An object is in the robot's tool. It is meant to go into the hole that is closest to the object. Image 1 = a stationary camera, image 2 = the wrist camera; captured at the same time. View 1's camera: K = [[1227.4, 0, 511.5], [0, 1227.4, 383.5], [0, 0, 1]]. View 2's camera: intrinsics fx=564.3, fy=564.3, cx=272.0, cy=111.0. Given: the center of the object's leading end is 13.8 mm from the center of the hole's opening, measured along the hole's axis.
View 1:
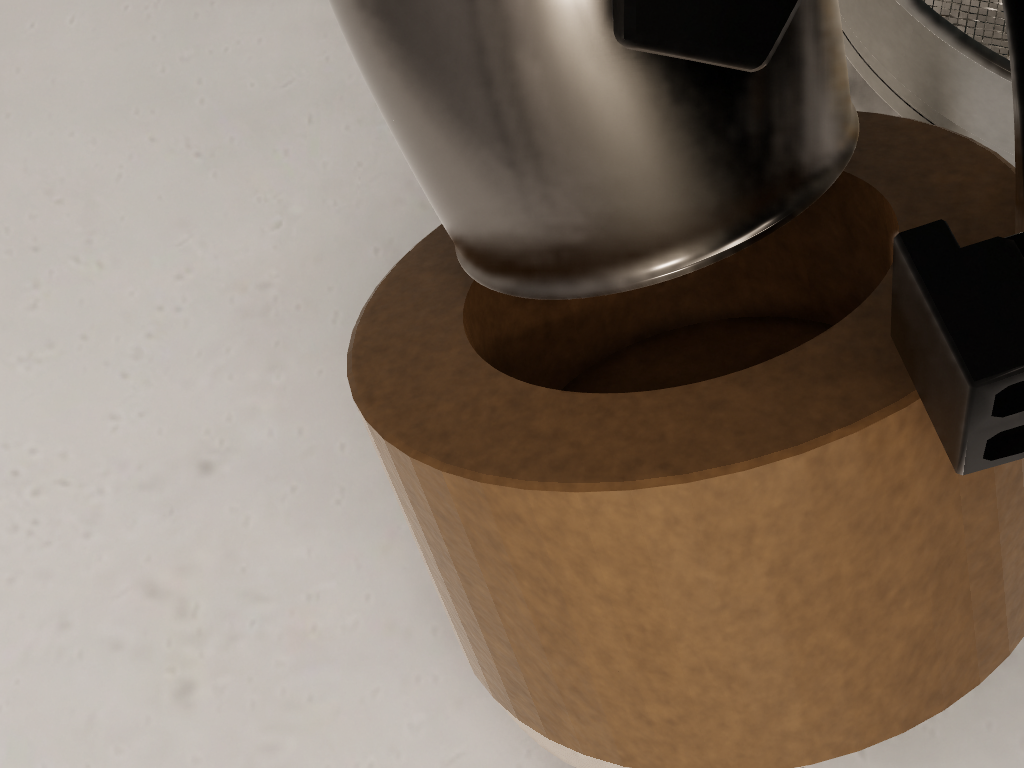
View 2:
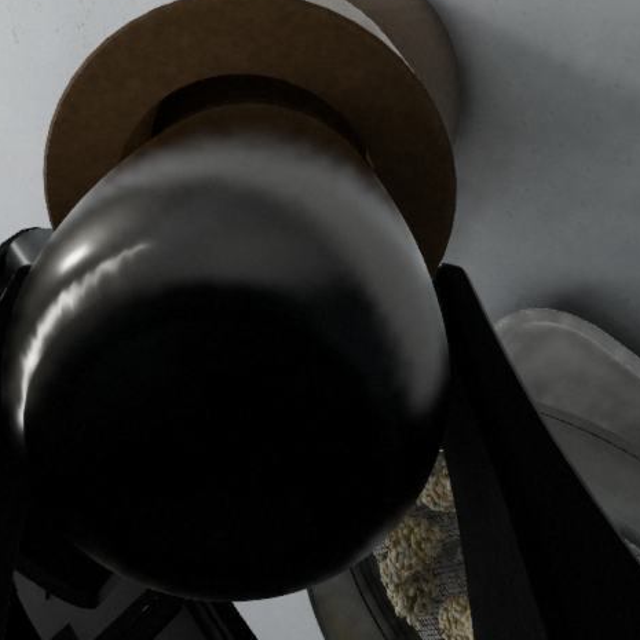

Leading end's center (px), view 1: [649, 181]
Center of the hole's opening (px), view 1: [671, 261]
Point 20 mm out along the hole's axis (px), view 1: [646, 157]
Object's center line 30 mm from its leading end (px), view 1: [593, 16]
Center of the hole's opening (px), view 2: [245, 202]
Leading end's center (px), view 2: [253, 228]
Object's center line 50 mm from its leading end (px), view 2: [231, 346]
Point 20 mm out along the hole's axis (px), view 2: [236, 237]
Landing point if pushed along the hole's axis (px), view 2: [258, 205]
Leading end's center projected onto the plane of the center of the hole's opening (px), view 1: [666, 251]
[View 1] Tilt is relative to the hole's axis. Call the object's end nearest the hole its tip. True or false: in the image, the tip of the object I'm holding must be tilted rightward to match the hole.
False
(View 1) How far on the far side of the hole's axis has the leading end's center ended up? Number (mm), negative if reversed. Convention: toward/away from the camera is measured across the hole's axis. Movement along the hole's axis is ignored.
+3.8
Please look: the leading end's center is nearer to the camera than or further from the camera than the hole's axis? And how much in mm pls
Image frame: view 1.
Further, 3.8 mm
